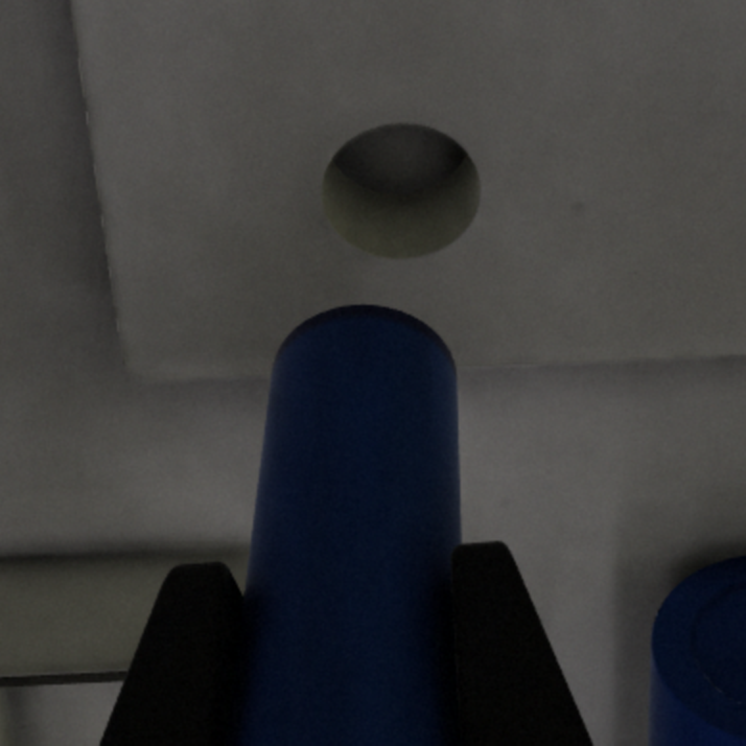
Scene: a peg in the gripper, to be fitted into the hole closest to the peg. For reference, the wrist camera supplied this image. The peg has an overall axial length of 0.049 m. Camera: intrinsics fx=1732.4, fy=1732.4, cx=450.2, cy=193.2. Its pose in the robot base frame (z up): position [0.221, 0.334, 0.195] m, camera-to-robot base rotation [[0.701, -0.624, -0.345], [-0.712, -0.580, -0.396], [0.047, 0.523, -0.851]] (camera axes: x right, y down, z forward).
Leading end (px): [364, 377]
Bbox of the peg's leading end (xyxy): [272, 301, 456, 448]
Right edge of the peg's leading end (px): [457, 376]
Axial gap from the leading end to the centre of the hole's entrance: 38.3 mm
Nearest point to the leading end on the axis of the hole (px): [411, 421]
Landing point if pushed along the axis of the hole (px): [362, 154]

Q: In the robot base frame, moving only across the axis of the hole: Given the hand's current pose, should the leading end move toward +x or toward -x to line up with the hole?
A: -x

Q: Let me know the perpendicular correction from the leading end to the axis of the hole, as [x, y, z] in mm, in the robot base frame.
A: [-0.8, -6.3, 0.0]

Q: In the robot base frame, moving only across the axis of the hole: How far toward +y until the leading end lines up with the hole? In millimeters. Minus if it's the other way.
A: -6.3

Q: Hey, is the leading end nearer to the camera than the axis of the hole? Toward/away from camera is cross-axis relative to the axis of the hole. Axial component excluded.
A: Yes

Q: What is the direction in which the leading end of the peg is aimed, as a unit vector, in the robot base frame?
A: [0.02, -0.03, -1.00]

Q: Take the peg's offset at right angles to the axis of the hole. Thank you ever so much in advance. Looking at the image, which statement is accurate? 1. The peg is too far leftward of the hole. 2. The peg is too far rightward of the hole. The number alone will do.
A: 1

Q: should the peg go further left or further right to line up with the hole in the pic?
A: further right
